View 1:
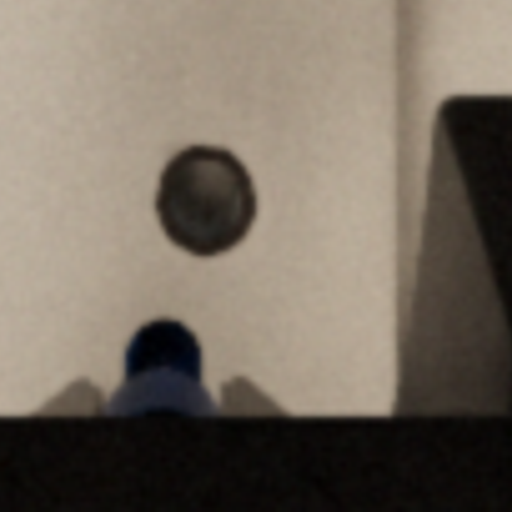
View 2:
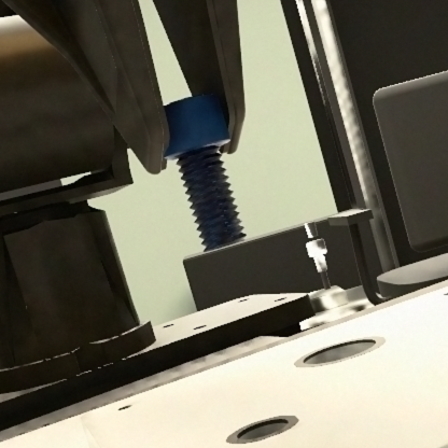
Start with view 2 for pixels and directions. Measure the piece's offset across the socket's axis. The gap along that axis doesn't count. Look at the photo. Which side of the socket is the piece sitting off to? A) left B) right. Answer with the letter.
B
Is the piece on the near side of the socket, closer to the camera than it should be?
No
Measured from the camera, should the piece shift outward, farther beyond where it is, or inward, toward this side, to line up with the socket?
Inward
